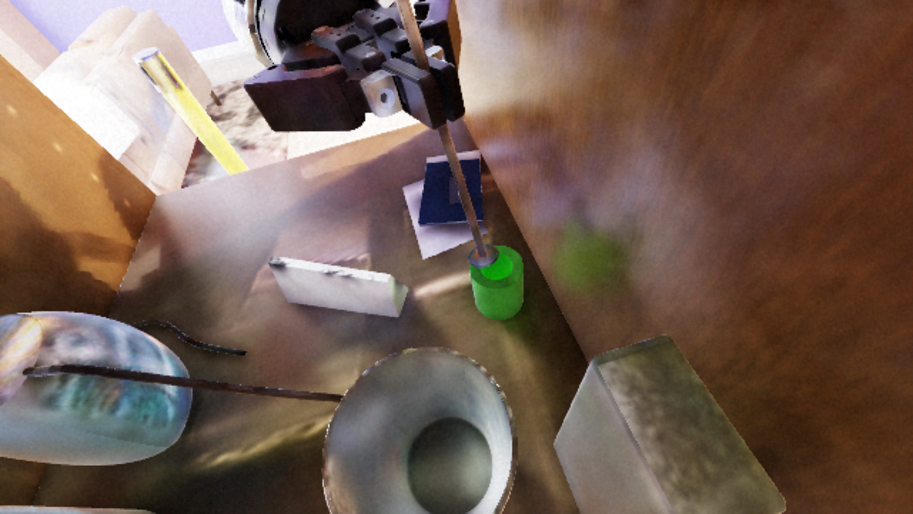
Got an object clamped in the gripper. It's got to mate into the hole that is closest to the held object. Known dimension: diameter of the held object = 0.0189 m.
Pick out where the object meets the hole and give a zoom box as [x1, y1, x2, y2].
[400, 150, 560, 310]
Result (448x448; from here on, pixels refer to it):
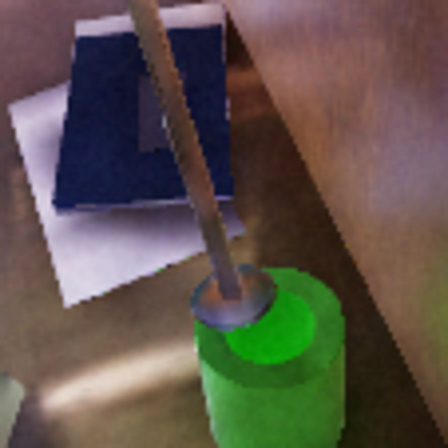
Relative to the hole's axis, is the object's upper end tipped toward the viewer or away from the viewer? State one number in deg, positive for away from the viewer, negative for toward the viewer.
11
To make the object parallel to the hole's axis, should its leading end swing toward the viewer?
no
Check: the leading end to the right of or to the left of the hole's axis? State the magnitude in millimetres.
6.9 mm left
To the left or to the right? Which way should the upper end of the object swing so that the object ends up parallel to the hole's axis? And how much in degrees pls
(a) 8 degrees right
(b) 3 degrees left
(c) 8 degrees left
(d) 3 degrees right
a
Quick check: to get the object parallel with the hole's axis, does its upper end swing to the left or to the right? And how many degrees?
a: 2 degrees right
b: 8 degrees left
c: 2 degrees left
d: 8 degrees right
d
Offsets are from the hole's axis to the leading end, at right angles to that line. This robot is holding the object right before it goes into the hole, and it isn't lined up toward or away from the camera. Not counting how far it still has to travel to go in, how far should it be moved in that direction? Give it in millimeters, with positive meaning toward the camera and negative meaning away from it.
+4.5 mm
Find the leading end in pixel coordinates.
(234, 300)
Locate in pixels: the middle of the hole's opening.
(269, 325)
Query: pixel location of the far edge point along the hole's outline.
(264, 288)
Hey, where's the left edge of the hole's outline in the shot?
(223, 330)
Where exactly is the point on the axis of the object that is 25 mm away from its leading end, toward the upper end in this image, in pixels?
(206, 211)
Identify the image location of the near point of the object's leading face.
(236, 330)
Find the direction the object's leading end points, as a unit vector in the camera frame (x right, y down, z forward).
[0.27, 0.71, 0.65]
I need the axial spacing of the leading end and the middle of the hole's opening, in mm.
4.4
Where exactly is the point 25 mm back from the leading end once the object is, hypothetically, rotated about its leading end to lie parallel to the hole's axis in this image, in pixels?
(224, 225)
